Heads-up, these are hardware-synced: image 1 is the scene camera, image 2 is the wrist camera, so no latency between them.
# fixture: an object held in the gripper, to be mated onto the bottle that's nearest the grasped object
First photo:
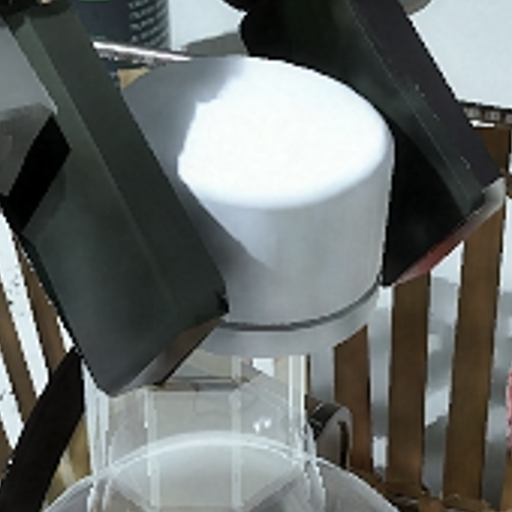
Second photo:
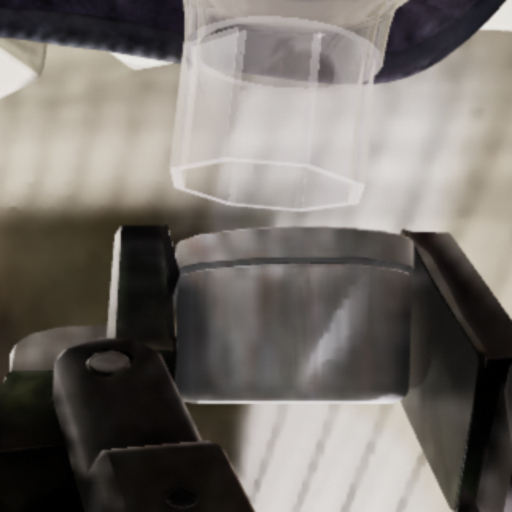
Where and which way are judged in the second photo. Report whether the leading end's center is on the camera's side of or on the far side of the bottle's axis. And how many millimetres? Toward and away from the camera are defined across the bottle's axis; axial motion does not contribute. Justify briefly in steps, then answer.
The second photo: leading end at (292, 244), bottle at (266, 187)
The first photo: leading end at (236, 274), bottle at (194, 328)
Let g be the gap along the axis, d the offset away from the second photo's camera, and s the offset to the right in the second photo
s ≈ 4.1 mm
In the second photo it looks 7.2 mm out along the axis: 0.97 g + 0.25 d = 7.2
In the first photo it looks 4.9 mm across the axis (right is positive): 0.67 d + 0.74 s = 4.9
Solving: g = 6.7 mm, d = 2.8 mm
Answer: 2.8 mm to the far side

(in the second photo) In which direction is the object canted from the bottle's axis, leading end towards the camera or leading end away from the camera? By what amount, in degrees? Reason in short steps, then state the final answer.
If it were straight, the object would be seen about 78° from end-on
It's seen about 82° from end-on
Its rear end leans 82 - 78 = 4° away from the camera, so its leading end points towards the camera
Answer: 4° towards

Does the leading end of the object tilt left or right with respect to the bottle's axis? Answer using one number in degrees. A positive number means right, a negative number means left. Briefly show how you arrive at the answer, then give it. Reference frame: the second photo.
Leading end at (292, 244)
20 mm back along its center line: (295, 397)
If it were straight, that would be at (277, 396)
The difference has a component of 17.8 px right
At about 7.85 px/mm, that's 17.8 / 7.85 = 2.3 mm
Its rear end leans asin(2.3 / 20) = 7° that way, so its leading end points left
Answer: -7

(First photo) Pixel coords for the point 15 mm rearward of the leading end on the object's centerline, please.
(250, 160)

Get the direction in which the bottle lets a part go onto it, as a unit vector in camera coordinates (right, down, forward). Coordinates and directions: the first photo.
[0.06, 0.84, 0.54]

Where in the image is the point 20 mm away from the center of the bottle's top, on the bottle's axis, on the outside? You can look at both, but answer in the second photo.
(250, 338)

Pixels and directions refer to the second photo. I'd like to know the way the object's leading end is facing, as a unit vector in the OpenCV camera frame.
[0.00, -0.99, 0.14]

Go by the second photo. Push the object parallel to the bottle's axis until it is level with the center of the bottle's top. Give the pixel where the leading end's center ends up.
(297, 195)

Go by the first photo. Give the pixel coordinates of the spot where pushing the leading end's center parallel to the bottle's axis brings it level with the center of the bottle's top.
(237, 322)

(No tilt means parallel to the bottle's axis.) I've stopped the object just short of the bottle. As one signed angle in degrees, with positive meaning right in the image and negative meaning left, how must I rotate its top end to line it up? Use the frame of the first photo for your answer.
-7°

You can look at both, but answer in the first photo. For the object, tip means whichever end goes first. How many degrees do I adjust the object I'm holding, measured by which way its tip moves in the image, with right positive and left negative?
7°
